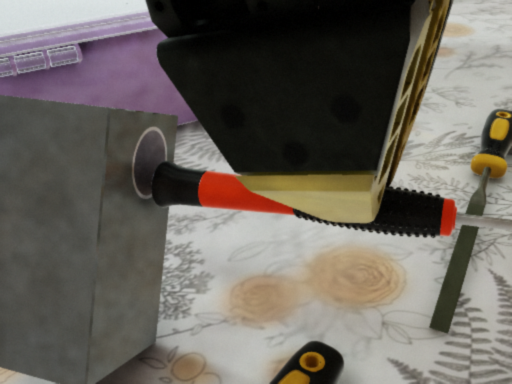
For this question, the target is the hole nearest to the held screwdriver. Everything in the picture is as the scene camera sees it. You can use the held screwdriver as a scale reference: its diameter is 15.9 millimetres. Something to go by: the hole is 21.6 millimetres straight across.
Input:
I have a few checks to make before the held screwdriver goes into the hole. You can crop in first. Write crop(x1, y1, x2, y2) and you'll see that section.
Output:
crop(110, 100, 310, 300)
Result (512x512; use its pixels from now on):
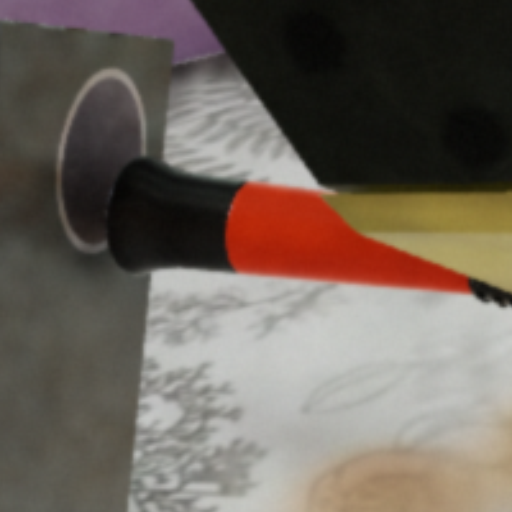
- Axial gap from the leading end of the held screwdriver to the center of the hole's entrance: 2.1 mm
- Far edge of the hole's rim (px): [140, 168]
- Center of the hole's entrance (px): [103, 161]
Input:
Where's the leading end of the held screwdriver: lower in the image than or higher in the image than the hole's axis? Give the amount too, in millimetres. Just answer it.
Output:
6.3 mm lower
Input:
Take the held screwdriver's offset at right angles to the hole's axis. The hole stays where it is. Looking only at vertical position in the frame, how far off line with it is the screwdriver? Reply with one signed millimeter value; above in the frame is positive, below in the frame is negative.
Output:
-6.3 mm
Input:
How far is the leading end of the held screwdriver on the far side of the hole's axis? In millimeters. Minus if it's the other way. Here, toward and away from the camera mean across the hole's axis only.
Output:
5.7
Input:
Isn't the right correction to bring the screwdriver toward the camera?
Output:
Yes
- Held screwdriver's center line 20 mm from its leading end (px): [268, 230]
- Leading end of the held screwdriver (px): [130, 213]
